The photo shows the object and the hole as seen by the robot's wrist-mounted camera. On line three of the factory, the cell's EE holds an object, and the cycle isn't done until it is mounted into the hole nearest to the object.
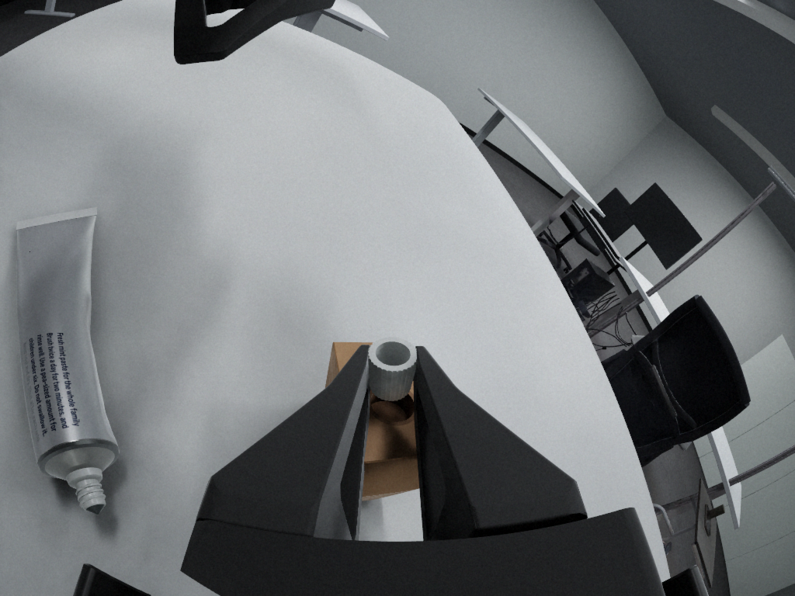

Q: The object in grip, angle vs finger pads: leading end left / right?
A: Left
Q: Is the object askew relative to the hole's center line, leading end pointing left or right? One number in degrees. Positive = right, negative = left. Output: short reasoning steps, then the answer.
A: Leading end at (390, 386)
10 mm back along its center line: (391, 366)
If it were straight, that would be at (397, 367)
The difference has a component of 5.2 px left
At about 3.07 px/mm, that's 5.2 / 3.07 = 1.7 mm
Its back end leans asin(1.7 / 10) = 10° that way, so its leading end points right
Final answer: +10
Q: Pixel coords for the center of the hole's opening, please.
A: (392, 403)
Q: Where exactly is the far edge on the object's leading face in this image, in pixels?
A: (395, 372)
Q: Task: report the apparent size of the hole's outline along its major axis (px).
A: 45 px
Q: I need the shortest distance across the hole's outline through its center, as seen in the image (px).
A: 34 px
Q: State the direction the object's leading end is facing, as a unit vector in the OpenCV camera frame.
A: [-0.07, 0.82, 0.57]
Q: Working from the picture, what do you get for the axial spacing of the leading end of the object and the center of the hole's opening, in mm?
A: 8.5 mm
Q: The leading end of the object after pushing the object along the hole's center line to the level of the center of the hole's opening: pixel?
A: (384, 401)
